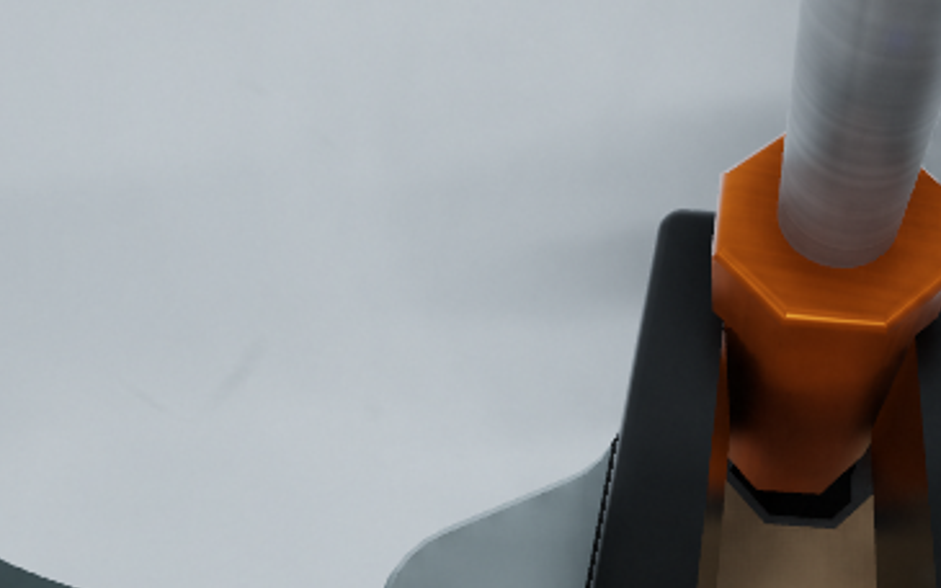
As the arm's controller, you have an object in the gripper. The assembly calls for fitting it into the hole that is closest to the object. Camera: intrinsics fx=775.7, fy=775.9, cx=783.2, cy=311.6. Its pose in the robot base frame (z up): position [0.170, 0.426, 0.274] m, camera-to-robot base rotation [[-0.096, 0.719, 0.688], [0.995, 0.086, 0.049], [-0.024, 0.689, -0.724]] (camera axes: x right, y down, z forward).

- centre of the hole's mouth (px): (802, 447)
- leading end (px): (791, 422)
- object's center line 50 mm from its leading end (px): (862, 108)
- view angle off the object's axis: 20°
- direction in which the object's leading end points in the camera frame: [-0.07, 0.46, 0.88]
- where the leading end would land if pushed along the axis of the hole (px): (783, 457)
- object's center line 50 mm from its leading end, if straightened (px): (875, 44)
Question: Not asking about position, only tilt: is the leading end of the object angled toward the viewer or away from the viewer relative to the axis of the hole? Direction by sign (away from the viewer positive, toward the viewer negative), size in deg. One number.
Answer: +6
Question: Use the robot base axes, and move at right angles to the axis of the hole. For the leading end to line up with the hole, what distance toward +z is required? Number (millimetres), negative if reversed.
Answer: -1.5
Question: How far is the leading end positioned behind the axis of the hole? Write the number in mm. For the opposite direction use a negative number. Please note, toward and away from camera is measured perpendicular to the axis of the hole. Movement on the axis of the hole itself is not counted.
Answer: -1.9
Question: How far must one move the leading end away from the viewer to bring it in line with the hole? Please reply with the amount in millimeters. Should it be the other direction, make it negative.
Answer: +1.9
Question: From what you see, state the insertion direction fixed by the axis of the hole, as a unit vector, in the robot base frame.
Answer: [0.98, 0.00, -0.22]
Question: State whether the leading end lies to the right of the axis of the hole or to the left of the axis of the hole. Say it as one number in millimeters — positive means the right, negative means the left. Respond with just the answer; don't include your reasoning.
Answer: -2.0
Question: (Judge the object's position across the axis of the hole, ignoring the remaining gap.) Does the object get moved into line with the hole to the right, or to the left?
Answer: right
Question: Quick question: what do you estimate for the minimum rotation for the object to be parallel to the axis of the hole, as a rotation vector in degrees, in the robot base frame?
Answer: [0, -6, -1]
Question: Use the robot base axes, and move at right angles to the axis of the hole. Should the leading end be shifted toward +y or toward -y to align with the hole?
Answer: +y
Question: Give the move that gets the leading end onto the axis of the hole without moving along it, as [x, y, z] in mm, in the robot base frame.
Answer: [-0.3, 2.3, -1.5]
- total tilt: 6°
